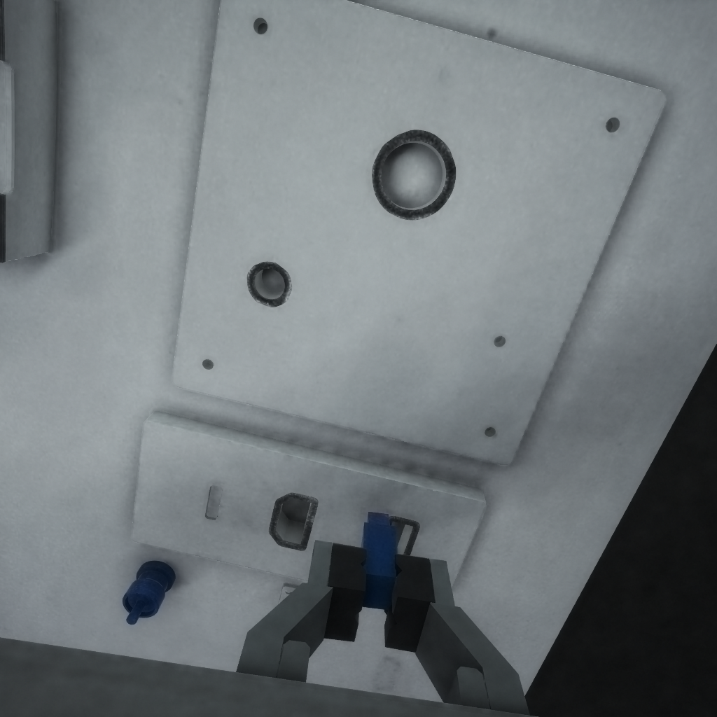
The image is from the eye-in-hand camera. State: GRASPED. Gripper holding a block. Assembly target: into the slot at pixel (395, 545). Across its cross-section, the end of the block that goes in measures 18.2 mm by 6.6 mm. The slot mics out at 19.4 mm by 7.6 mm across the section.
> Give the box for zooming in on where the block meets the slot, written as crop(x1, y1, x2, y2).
crop(180, 340, 480, 640)
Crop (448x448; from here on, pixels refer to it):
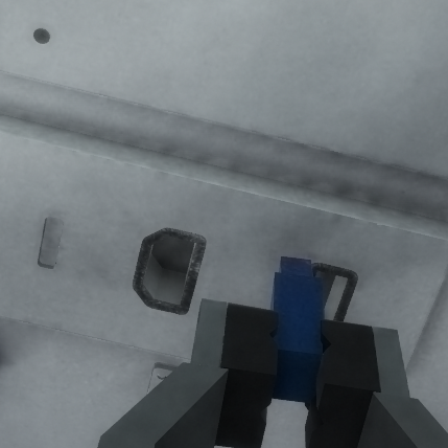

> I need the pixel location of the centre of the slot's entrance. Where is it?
(321, 307)

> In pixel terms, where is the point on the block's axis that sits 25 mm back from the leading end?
(294, 371)

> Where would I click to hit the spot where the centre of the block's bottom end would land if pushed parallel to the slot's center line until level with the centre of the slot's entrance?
(291, 260)

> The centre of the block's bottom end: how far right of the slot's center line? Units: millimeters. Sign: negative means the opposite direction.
-6.9

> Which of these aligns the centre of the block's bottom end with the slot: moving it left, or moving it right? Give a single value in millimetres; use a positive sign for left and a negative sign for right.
-6.9

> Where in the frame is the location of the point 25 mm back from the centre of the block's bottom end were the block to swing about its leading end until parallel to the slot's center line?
(289, 392)

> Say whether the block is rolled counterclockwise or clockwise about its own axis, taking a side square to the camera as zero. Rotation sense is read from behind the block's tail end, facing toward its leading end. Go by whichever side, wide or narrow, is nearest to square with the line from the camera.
Clockwise

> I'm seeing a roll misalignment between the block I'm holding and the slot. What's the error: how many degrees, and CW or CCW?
7° CCW

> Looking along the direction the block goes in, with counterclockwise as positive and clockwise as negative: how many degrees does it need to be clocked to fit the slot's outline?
-7°

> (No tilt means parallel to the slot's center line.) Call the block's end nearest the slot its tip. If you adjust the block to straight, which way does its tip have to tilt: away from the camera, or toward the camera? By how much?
Toward the camera, 11 degrees

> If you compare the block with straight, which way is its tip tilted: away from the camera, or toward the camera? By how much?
Away from the camera, 11 degrees

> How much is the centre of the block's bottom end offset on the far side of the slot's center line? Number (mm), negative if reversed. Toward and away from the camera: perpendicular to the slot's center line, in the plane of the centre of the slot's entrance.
-13.4

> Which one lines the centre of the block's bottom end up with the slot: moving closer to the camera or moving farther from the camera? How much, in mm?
Farther, 13.4 mm

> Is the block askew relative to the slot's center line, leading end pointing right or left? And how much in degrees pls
Left, 2 degrees

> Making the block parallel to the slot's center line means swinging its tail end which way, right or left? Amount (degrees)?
Left, 2 degrees

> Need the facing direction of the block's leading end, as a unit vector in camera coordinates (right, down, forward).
[0.01, -0.18, 0.98]

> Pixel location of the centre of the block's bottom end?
(290, 296)

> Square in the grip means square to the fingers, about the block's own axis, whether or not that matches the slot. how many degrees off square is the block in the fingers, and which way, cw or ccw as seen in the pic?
2° ccw

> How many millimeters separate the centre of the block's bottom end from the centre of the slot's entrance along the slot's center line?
12.0 mm

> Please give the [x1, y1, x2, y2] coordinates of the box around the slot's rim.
[295, 271, 348, 342]
